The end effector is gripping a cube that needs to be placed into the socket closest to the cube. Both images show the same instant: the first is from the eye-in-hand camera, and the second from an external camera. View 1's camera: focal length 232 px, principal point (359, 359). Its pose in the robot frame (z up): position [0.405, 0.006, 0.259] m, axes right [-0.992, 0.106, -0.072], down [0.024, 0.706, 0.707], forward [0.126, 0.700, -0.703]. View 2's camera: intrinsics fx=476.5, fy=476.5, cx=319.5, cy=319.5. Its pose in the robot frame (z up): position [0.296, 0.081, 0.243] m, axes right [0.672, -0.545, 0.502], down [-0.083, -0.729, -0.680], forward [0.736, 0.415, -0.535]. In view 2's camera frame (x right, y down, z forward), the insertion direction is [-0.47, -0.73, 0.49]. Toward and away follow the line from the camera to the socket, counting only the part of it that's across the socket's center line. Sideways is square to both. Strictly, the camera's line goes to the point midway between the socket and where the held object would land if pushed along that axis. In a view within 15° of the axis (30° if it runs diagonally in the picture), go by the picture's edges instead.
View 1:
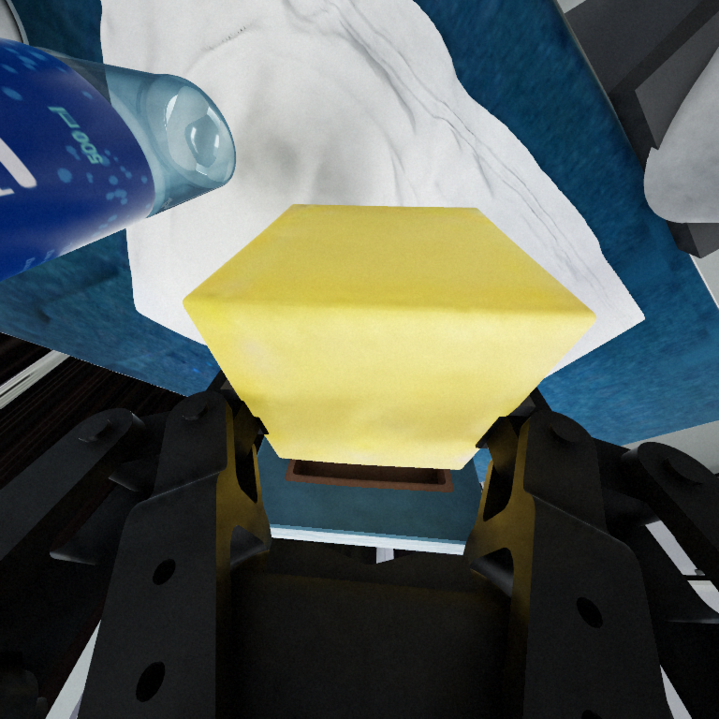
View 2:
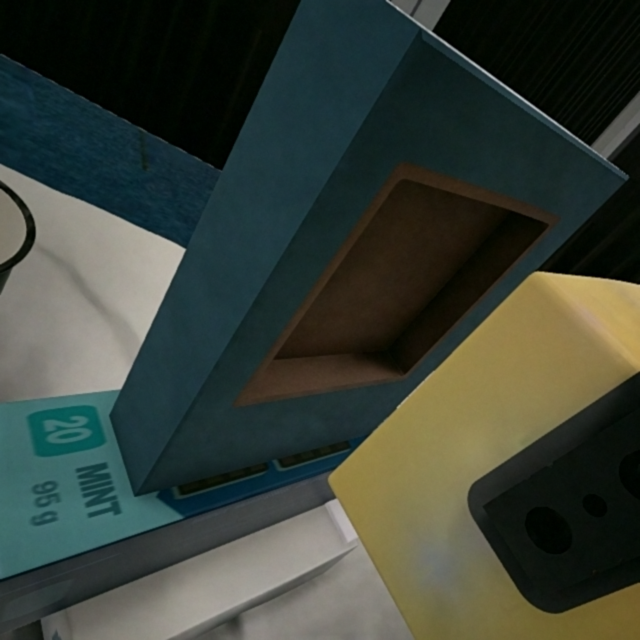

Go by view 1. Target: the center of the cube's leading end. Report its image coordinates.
(371, 392)

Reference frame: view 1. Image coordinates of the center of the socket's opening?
(370, 413)

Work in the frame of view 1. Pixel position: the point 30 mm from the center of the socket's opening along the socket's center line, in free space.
(372, 381)

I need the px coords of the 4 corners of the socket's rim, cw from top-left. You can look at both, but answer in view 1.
(320, 365), (426, 370), (446, 486), (292, 474)

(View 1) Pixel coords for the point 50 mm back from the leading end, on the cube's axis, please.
(376, 302)

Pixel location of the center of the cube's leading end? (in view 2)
(491, 376)

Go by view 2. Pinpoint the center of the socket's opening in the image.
(404, 308)

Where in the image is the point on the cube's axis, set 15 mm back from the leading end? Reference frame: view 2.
(531, 425)

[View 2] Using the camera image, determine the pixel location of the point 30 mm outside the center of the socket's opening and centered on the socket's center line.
(467, 389)

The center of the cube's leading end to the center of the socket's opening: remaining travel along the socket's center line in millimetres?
31 mm

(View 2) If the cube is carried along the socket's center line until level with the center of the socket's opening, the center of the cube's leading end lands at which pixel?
(420, 289)

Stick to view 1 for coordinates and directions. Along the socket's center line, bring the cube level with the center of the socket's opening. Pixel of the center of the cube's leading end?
(369, 424)

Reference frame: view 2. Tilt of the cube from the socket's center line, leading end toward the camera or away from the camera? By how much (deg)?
0°

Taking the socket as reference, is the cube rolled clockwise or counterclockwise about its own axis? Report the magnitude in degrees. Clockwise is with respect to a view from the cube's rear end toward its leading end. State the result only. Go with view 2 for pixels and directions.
0°

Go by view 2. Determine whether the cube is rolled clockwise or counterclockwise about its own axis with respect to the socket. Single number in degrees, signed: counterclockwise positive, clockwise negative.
0

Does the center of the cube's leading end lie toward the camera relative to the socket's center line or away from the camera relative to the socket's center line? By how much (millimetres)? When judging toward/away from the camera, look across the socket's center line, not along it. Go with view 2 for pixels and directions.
Toward, 3 mm

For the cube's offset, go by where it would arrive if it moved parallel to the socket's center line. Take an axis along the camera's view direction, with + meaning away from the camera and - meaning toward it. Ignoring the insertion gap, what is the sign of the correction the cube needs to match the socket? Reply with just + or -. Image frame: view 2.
+
